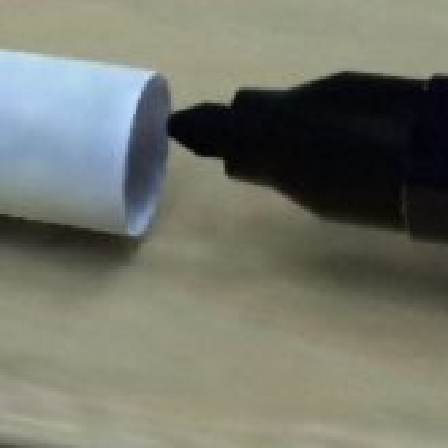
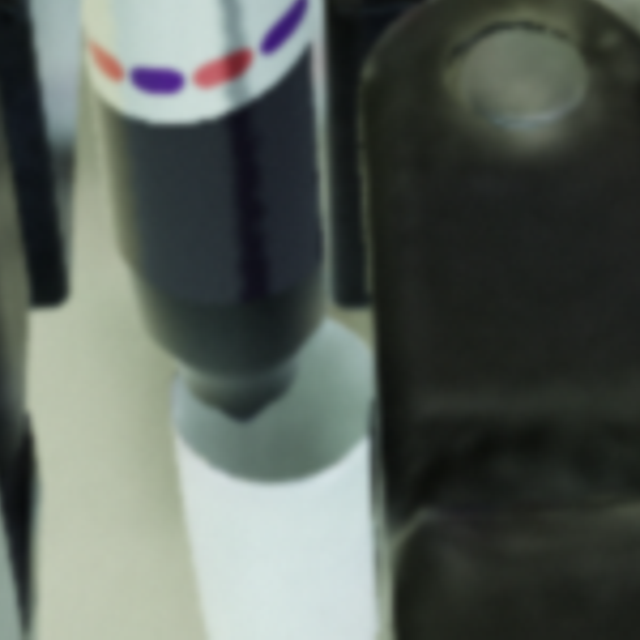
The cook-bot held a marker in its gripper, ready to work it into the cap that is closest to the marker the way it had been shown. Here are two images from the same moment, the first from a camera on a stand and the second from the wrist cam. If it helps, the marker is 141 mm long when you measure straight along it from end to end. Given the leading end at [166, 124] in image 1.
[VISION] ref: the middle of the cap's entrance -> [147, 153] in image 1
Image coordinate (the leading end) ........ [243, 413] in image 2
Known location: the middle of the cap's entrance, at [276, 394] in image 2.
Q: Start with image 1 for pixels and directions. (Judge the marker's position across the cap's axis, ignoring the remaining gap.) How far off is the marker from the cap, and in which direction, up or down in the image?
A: 2.8 mm up
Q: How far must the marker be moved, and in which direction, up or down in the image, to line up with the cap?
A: 2.8 mm down
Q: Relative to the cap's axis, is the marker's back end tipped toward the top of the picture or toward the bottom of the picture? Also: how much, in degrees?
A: 1.0 deg up
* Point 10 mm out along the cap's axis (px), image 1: [258, 170]
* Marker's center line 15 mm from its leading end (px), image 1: [332, 146]
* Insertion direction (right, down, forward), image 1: [-0.97, -0.15, 0.22]
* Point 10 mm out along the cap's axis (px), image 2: [269, 307]
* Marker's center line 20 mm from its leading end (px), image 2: [230, 238]
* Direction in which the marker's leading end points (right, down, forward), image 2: [-0.01, 0.68, 0.73]
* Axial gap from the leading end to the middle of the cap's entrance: 0.9 mm
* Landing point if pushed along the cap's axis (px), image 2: [244, 421]
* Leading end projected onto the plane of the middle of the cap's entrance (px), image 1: [155, 122]
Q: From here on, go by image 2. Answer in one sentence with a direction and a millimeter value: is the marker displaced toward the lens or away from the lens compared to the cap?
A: It is displaced 2.0 mm toward the lens.
